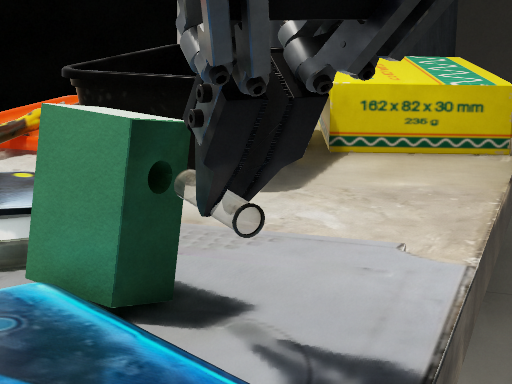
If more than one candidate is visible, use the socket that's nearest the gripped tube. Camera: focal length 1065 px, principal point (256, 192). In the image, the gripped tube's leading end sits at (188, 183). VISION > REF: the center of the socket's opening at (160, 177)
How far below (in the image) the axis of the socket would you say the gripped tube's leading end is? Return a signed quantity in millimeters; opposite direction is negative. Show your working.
Leading end at (188, 183), socket at (160, 177)
Gap along the axis ≈ 13.4 mm
Pushed straight in, it lands at (161, 178)
Its miss has a component of 0.6 px toward the bottom of the picture
Scale that way ≈ 2.83 px/mm
Offset = 0.6 / 2.83 = 0.2 mm
Final answer: 0.2
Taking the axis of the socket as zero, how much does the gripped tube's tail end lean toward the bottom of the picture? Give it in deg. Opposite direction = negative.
9
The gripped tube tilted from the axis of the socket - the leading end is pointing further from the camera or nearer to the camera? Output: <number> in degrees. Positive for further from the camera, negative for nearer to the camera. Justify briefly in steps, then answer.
Leading end at (188, 183)
30 mm back along its center line: (228, 208)
If it were straight, that would be at (252, 198)
The difference has a component of 17.8 px nearer to the camera
At about 2.01 px/mm, that's 17.8 / 2.01 = 8.9 mm
Its tail end leans asin(8.9 / 30) = 17° that way, so its leading end points further from the camera
Final answer: 17
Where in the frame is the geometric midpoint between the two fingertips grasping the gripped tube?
(214, 213)
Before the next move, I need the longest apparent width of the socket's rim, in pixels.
34
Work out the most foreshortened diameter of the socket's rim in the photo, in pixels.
24
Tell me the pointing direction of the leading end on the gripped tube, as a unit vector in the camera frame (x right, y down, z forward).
[-0.48, -0.27, 0.83]
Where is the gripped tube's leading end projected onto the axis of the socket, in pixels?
(187, 183)
